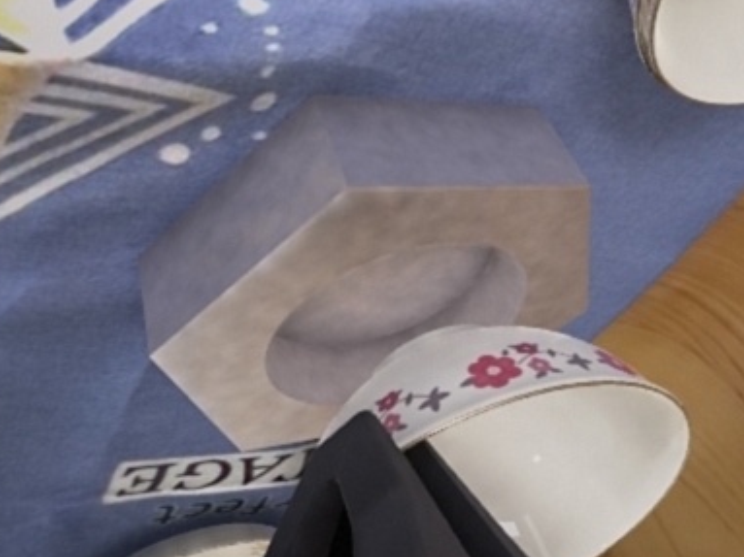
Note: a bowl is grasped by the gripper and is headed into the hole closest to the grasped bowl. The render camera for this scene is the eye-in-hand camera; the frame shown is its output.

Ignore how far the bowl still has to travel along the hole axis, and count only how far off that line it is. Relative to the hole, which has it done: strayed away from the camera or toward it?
toward

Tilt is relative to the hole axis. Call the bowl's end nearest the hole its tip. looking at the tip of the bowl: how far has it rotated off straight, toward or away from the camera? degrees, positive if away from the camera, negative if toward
+8°

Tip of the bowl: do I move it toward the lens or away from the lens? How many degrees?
Toward the lens, 8°

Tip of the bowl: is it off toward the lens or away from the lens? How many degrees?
Away from the lens, 8°
